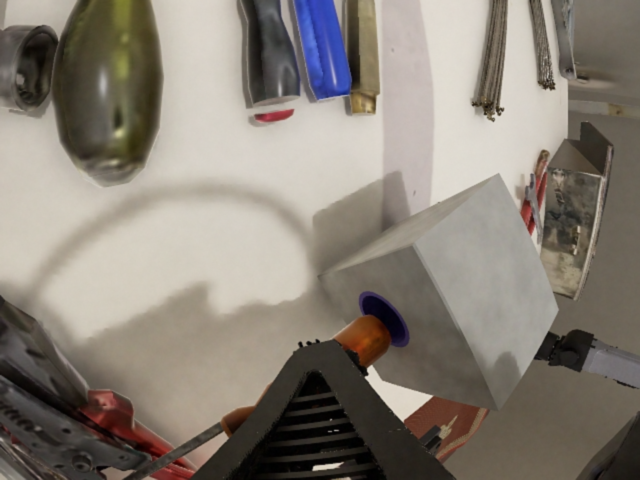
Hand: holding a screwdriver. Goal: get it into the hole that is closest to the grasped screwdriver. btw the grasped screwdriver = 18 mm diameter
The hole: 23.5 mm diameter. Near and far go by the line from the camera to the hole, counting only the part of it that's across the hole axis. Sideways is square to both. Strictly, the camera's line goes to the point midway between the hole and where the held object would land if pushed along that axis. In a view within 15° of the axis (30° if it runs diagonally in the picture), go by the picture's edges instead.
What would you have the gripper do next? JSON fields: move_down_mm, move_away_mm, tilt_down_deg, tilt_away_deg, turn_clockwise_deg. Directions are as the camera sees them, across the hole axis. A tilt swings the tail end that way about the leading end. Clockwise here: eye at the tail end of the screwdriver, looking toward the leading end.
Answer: {"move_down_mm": -1.7, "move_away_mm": -1.8, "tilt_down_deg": 0, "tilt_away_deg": -2, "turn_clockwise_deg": 0}

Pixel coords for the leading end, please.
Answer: (378, 329)

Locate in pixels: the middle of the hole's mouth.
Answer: (382, 320)

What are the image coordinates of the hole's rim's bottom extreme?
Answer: (402, 343)

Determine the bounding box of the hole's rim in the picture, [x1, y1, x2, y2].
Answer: [362, 295, 405, 343]

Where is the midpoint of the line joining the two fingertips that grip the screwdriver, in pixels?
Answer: (324, 359)

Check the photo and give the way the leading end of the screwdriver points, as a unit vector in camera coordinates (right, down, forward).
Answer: [0.78, -0.48, 0.40]

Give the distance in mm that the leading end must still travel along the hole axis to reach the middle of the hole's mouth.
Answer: 3.1 mm

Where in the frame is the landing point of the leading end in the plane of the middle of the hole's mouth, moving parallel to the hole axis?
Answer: (384, 324)
